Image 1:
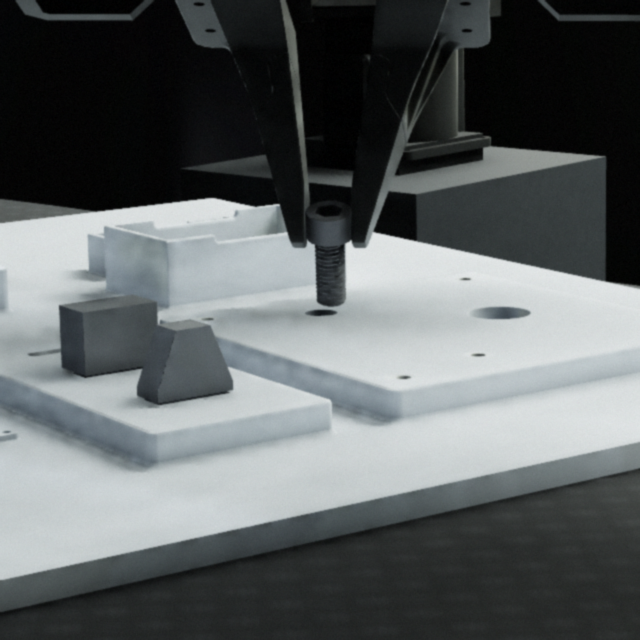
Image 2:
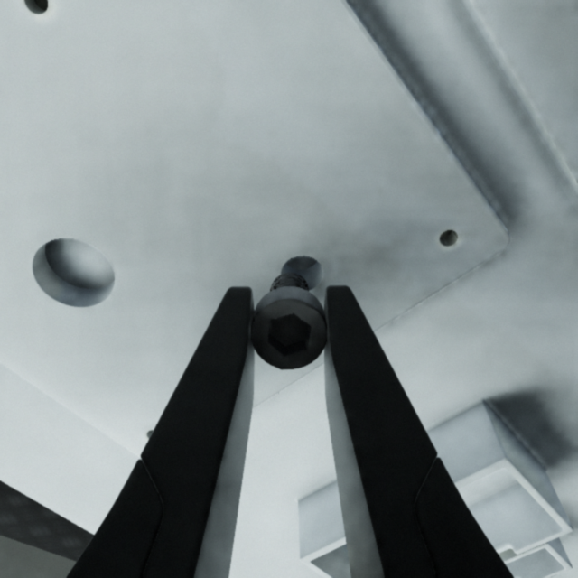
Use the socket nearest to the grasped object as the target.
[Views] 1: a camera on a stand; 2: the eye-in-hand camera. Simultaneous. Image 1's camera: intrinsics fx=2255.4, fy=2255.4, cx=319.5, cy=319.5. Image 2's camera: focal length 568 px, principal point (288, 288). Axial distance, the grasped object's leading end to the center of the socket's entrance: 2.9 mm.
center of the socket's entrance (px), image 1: (320, 312)
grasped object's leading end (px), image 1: (331, 300)
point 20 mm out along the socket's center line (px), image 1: (319, 241)
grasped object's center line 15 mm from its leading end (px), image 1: (329, 252)
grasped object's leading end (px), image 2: (289, 290)
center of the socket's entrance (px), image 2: (302, 274)
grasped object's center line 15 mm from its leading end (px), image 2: (289, 311)
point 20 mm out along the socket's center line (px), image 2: (305, 329)
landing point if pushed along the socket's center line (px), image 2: (289, 283)
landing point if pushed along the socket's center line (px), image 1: (331, 310)
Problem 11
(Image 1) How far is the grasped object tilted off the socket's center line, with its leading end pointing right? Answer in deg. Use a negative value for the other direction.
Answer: 0.6
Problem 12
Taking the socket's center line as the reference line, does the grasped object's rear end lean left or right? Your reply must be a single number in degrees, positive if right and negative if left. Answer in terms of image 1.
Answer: -0.6
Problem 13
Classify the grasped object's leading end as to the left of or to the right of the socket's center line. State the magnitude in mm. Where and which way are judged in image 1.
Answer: 3.0 mm right
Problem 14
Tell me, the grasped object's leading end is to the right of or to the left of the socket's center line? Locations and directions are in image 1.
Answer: right
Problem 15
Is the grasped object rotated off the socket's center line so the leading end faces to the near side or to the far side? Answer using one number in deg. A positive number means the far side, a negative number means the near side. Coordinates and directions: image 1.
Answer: 17.7
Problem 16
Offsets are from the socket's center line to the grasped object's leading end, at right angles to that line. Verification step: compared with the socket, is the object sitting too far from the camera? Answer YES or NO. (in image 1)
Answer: YES
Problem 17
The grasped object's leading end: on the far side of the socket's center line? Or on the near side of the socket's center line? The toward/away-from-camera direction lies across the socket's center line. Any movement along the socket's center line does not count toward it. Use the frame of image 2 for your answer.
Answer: far side
